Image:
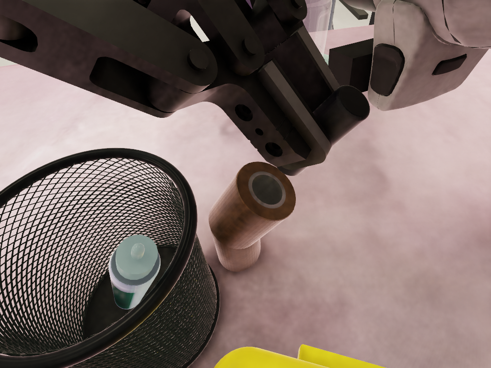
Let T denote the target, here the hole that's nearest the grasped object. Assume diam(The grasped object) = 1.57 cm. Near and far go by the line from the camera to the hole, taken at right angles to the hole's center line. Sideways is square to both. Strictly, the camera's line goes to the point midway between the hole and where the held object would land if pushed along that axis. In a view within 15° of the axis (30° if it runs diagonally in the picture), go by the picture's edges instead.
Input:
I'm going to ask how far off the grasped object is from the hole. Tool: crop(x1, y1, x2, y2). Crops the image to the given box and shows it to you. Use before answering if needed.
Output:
crop(200, 80, 400, 280)
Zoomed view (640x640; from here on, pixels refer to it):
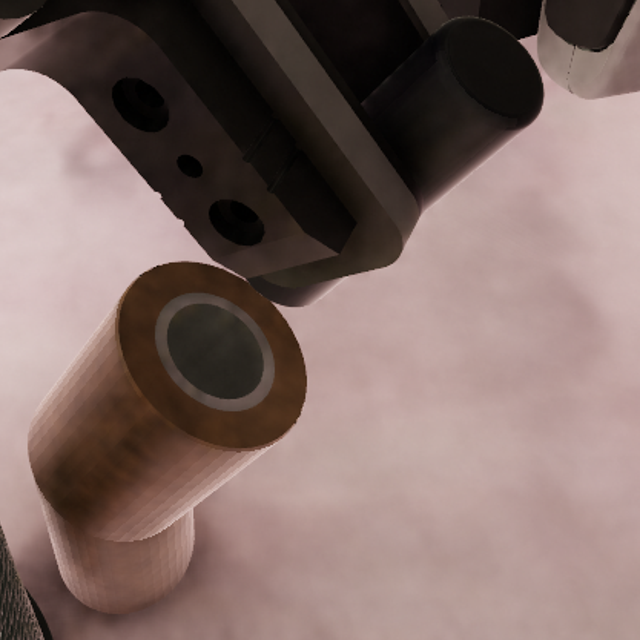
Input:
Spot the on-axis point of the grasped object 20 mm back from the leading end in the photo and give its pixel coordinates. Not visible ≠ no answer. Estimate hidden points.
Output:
[363, 185]
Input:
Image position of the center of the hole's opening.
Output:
[216, 350]
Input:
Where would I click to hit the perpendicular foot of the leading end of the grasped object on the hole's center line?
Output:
[289, 275]
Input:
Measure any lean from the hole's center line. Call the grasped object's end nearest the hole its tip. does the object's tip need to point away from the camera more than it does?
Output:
no
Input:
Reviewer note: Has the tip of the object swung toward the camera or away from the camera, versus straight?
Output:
The tip has swung 9° away from the camera.
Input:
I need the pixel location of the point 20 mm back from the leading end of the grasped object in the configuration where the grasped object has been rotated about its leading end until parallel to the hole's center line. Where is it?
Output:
[368, 167]
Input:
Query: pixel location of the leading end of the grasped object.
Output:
[283, 256]
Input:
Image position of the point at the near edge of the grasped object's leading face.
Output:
[252, 288]
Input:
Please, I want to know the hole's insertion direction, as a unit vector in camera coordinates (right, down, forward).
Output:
[-0.42, 0.50, 0.76]
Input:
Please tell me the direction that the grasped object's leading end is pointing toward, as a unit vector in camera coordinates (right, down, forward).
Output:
[-0.36, 0.37, 0.86]
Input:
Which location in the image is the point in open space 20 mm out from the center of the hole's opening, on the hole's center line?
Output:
[283, 281]
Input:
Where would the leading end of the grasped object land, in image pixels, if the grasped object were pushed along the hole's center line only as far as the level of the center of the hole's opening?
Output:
[211, 332]
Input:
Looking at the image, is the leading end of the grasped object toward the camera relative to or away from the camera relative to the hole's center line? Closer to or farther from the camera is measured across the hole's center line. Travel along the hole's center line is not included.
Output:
away
